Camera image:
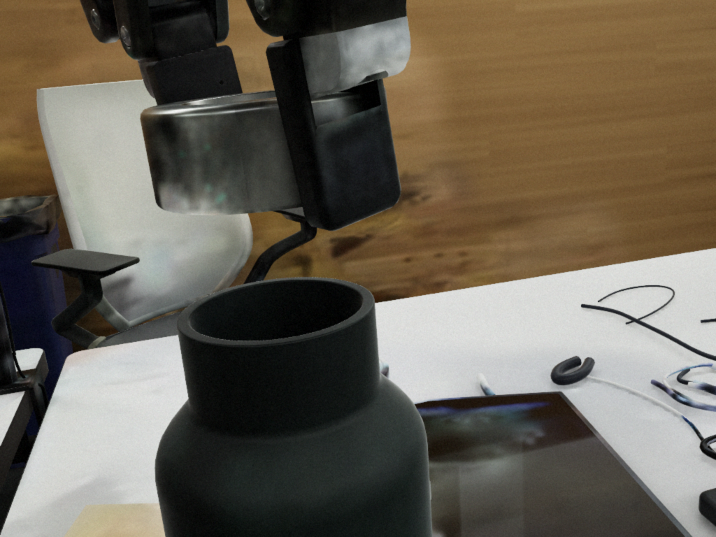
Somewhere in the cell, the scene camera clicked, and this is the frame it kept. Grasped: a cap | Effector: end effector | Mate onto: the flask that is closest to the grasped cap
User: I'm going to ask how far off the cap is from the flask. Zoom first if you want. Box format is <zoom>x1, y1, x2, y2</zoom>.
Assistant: <zoom>100, 50, 510, 460</zoom>
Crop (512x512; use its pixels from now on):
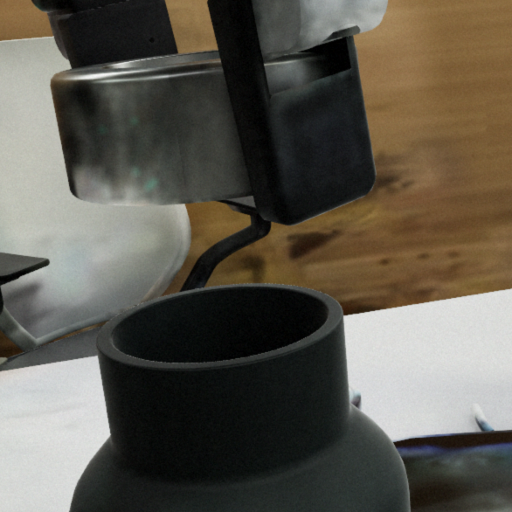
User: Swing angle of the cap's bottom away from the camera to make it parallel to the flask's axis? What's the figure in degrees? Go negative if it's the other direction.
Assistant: 0
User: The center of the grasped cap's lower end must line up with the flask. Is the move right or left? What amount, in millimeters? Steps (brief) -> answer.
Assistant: Bottom at (220, 171), flask at (220, 319)
Gap along the axis ≈ 28.7 mm
Pushed straight on, it lands at (236, 311)
Its miss has a component of 16.6 px right
Scale that way ≈ 5.01 px/mm
Offset = 16.6 / 5.01 = 3.3 mm
Answer: 3.3 mm left
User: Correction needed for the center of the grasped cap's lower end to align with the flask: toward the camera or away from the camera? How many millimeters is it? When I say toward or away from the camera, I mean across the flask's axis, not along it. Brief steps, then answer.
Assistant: Bottom at (220, 171), flask at (220, 319)
Gap along the axis ≈ 28.7 mm
Pushed straight on, it lands at (236, 311)
Its miss has a component of 6.5 px away from the camera
Scale that way ≈ 1.61 px/mm
Offset = 6.5 / 1.61 = 4.0 mm
Answer: 4.0 mm toward
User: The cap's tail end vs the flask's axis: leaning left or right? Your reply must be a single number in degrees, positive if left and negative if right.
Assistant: 2
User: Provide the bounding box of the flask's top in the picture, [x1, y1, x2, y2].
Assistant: [94, 282, 342, 368]
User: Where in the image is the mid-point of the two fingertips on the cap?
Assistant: (232, 209)
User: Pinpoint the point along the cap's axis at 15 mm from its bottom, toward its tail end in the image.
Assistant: (209, 93)
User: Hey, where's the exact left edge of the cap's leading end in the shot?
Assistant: (72, 190)
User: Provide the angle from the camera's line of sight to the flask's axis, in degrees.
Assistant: 71
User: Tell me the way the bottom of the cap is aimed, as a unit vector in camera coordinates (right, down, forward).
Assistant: [0.10, 0.95, 0.29]
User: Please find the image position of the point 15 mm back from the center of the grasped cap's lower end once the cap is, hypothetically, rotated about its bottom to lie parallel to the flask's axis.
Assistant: (212, 92)
